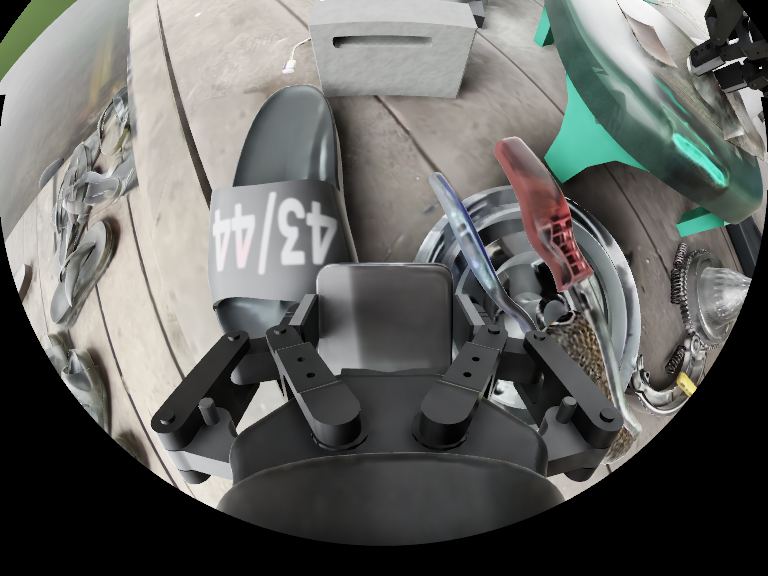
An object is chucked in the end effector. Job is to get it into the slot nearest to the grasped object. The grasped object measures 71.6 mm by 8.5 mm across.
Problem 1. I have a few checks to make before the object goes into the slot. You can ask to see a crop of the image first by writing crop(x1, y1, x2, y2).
crop(120, 0, 570, 450)
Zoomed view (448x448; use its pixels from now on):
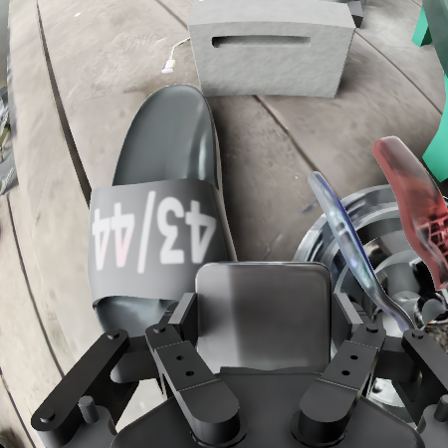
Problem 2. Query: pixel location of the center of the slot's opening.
(261, 41)
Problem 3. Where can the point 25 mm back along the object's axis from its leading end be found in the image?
(263, 309)
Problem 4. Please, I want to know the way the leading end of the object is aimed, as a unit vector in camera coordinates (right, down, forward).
[0.00, -1.00, 0.00]
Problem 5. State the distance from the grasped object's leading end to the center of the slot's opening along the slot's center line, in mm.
171.6
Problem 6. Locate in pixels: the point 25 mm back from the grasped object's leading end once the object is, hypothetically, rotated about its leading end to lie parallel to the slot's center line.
(263, 309)
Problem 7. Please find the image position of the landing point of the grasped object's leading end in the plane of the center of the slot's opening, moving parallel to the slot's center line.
(261, 47)
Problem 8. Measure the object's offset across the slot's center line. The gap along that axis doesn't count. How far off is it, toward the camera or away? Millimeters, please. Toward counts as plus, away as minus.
-6.9 mm
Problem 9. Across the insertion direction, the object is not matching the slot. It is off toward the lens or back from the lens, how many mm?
Back from the lens, 6.9 mm.
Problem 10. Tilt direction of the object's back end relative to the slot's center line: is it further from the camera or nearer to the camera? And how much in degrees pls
9° further
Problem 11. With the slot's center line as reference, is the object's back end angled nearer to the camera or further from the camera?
Further
